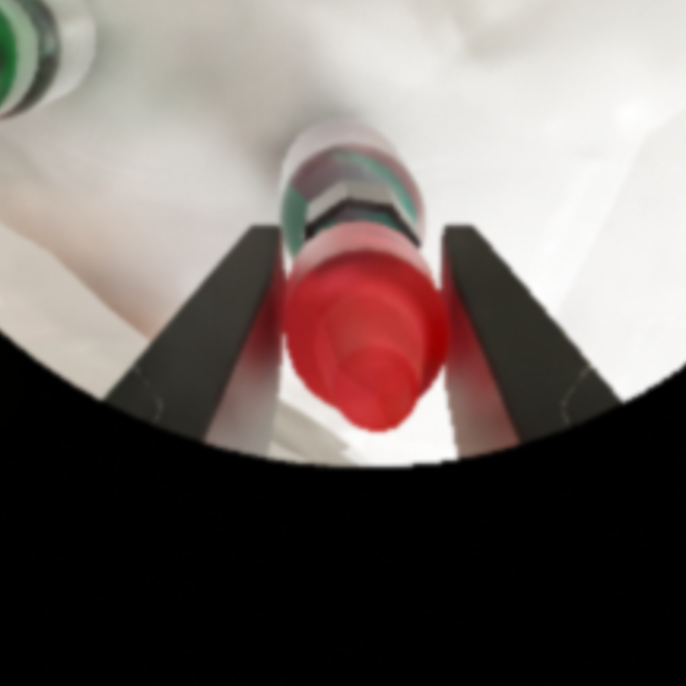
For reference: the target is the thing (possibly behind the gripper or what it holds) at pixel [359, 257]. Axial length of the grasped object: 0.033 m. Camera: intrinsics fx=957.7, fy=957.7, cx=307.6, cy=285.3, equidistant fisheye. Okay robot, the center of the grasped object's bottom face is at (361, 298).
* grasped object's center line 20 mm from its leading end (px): (363, 348)
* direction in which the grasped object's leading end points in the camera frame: [0.04, -0.28, 0.96]
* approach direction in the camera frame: [0.02, -0.29, 0.96]
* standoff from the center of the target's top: 0.002 m
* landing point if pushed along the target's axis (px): (360, 293)
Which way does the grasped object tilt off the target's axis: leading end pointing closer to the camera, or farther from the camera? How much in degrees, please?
1° farther
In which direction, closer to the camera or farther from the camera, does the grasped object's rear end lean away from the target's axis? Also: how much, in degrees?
1° closer
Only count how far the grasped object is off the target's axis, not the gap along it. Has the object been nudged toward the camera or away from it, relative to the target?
Away from it
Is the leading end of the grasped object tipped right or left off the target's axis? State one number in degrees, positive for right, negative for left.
1
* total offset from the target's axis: 0.005 m
